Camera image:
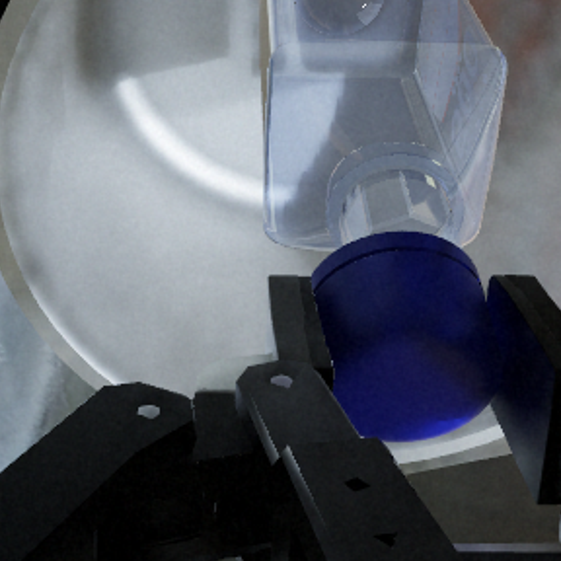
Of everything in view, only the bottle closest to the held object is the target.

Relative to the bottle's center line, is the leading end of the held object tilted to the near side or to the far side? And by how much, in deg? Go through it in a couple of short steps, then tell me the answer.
Leading end at (391, 297)
20 mm back along its center line: (408, 383)
If it were straight, that would be at (406, 370)
The difference has a component of 13.6 px to the far side
At about 4.64 px/mm, that's 13.6 / 4.64 = 2.9 mm
Its rear end leans asin(2.9 / 20) = 8° that way, so its leading end points to the near side
Answer: 8° to the near side

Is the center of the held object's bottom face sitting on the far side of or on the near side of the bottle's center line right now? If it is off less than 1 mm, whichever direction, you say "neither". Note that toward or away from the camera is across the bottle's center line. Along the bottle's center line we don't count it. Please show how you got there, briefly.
Leading end at (391, 297), bottle at (406, 264)
Gap along the axis ≈ 32.1 mm
Pushed straight on, it lands at (371, 205)
Its miss has a component of 65.7 px to the near side
Scale that way ≈ 3.94 px/mm
Offset = 65.7 / 3.94 = 16.7 mm
Answer: Near side

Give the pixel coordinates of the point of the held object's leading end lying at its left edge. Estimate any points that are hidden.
(305, 315)

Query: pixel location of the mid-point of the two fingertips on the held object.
(396, 321)

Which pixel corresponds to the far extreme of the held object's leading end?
(405, 354)

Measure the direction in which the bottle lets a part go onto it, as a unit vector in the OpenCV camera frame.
[0.02, -0.54, 0.84]

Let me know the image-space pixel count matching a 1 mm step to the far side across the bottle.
3.8

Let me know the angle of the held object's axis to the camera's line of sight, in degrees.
46
